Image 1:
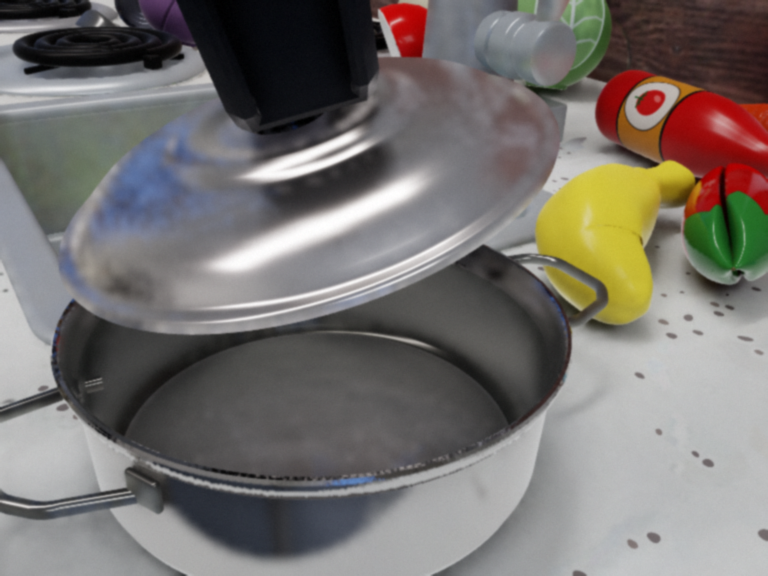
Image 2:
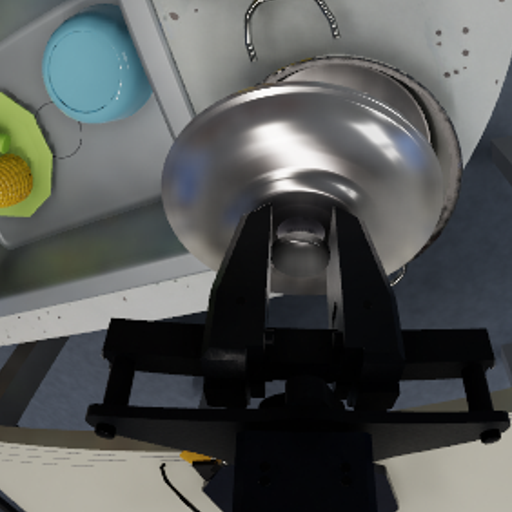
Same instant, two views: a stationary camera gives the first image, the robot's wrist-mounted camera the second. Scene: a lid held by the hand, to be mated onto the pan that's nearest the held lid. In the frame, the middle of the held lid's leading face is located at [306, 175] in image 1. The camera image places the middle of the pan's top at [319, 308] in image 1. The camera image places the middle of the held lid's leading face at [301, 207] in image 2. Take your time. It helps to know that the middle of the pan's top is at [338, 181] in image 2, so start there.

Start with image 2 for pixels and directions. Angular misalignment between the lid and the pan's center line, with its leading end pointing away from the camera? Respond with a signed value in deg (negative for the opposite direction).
-15.6

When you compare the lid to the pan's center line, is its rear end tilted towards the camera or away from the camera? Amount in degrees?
away, 15.6°

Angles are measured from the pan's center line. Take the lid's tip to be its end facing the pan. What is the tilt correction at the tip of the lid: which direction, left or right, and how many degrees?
Right, 3.7°

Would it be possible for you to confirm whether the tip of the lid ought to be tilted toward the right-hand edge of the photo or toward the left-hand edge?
It ought to be tilted toward the right-hand edge.

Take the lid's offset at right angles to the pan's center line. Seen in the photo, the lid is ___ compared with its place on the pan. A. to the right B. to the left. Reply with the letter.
B

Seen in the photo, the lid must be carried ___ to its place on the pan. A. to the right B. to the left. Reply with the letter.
A
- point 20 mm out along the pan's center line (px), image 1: [317, 214]
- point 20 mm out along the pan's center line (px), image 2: [338, 204]
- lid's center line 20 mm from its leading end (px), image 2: [300, 249]
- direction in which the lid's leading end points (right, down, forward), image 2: [0.00, -0.71, 0.71]
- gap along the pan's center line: 23.0 mm
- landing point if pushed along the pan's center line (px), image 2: [306, 180]
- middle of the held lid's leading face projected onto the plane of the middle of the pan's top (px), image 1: [308, 279]

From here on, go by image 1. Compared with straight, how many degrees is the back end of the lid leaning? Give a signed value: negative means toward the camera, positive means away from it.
-5.5°
